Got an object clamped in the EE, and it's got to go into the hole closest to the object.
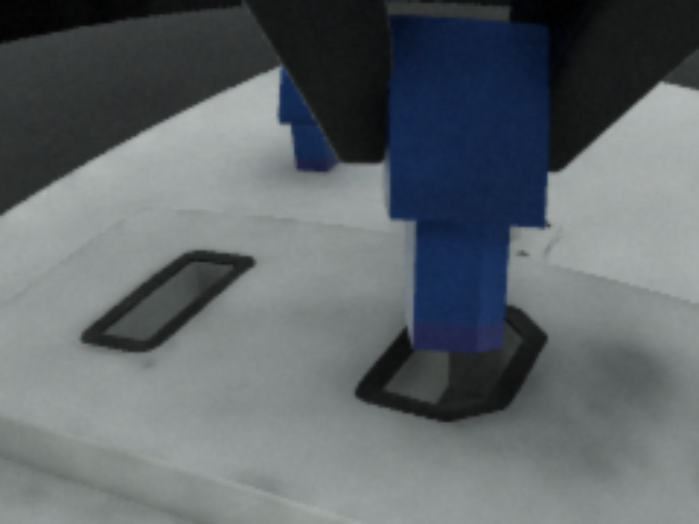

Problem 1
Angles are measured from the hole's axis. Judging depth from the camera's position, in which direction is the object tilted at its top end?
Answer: Away from the camera's position
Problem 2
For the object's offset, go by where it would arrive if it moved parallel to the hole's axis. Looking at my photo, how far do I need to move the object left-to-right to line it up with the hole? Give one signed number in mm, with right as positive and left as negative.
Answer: +1.3 mm
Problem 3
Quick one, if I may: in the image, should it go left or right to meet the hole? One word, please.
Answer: right
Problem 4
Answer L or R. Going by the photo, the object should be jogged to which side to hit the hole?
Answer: R
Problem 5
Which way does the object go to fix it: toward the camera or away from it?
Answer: Away from the camera, 4.1 mm.
